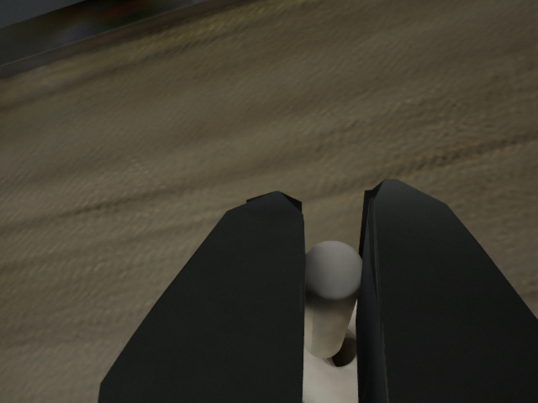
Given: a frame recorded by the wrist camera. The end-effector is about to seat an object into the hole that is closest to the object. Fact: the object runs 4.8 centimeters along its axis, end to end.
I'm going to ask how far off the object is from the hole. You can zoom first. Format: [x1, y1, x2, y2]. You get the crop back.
[250, 253, 400, 403]
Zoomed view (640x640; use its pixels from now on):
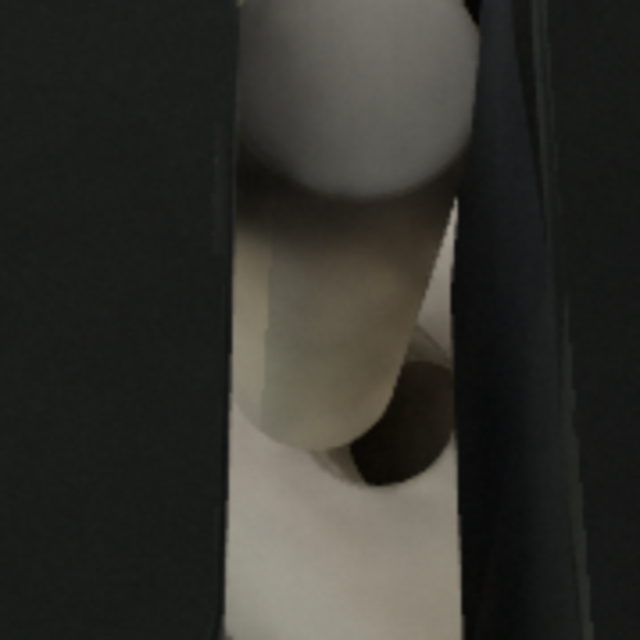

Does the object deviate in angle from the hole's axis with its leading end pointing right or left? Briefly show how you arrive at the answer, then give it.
Leading end at (310, 363)
30 mm back along its center line: (332, 210)
If it were straight, that would be at (177, 259)
The difference has a component of 152.7 px right
At about 23.46 px/mm, that's 152.7 / 23.46 = 6.5 mm
Its rear end leans asin(6.5 / 30) = 13° that way, so its leading end points left
Answer: left

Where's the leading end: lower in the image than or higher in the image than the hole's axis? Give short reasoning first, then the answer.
Leading end at (310, 363), hole at (374, 399)
Gap along the axis ≈ 8.1 mm
Pushed straight in, it lands at (336, 384)
Its miss has a component of 16.9 px toward the top of the picture
Scale that way ≈ 17.97 px/mm
Offset = 16.9 / 17.97 = 0.9 mm
Answer: higher

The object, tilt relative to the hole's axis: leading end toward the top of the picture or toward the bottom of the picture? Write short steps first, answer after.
Leading end at (310, 363)
30 mm back along its center line: (332, 210)
If it were straight, that would be at (177, 259)
The difference has a component of 43.9 px toward the top of the picture
At about 23.92 px/mm, that's 43.9 / 23.92 = 1.8 mm
Its rear end leans asin(1.8 / 30) = 3° that way, so its leading end points toward the bottom of the picture
Answer: down

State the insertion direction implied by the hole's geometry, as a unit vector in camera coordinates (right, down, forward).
[0.28, 0.39, 0.88]

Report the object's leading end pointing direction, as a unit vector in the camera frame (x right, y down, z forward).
[0.06, 0.46, 0.89]

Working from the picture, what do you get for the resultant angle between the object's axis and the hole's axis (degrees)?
13 degrees

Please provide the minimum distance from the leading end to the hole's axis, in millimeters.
2.3 mm
